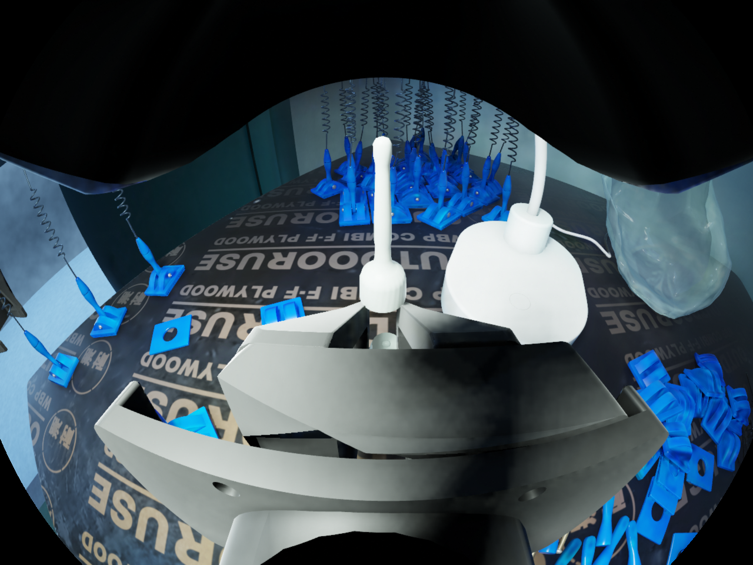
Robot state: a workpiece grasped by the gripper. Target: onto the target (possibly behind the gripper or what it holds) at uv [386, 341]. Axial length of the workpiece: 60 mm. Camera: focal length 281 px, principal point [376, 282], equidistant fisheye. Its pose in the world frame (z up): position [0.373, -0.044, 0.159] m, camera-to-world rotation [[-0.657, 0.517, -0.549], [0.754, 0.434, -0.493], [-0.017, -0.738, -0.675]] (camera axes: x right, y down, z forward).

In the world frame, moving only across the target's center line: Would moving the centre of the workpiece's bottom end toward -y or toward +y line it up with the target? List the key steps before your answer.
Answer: Move to the right ≈ 1.7 mm, along [-0.64, 0.77, 0.00]
Move away from the viewer ≈ -2.0 mm, along [-0.77, -0.64, 0.00]
y: 1.7 × 0.77 + -2.0 × -0.64 = 2.6 mm
=> +y
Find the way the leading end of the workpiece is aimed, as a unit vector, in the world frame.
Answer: [0.00, 0.00, -1.00]
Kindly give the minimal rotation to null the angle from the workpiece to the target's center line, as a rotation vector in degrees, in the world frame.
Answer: [0, 0, 0]
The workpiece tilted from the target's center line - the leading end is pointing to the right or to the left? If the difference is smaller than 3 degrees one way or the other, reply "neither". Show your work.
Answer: Leading end at [382, 295]
50 mm back along its center line: [382, 171]
If it were straight, that would be at [382, 171]
The difference has a component of 0.4 px to the right
At about 3.5 px/mm, that's 0.4 / 3.5 = 0.1 mm
Its upper end leans asin(0.1 / 50) = 0° that way
=> neither
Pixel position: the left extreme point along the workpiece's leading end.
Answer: [359, 295]
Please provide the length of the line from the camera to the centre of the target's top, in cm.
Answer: 13.0 cm
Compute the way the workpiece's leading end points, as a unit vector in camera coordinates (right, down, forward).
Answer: [0.01, 0.74, 0.68]
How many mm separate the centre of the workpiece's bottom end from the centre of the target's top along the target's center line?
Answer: 28.0 mm
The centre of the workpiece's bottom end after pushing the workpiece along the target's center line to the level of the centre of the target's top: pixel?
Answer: [382, 338]
